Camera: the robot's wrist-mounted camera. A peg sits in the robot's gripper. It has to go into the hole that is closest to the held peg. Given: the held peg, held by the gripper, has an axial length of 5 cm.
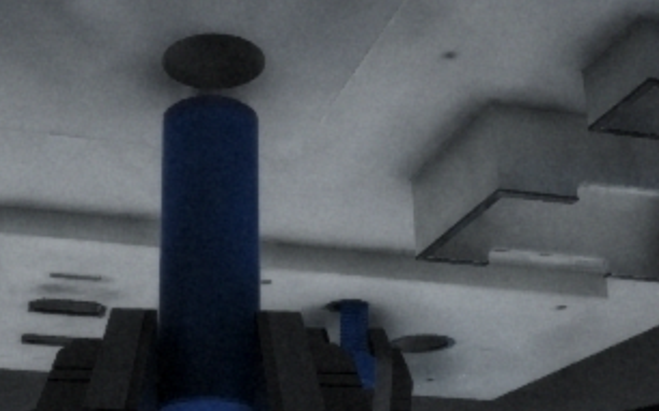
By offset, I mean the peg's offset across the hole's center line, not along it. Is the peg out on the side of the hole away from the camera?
Yes

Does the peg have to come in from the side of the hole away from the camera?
Yes
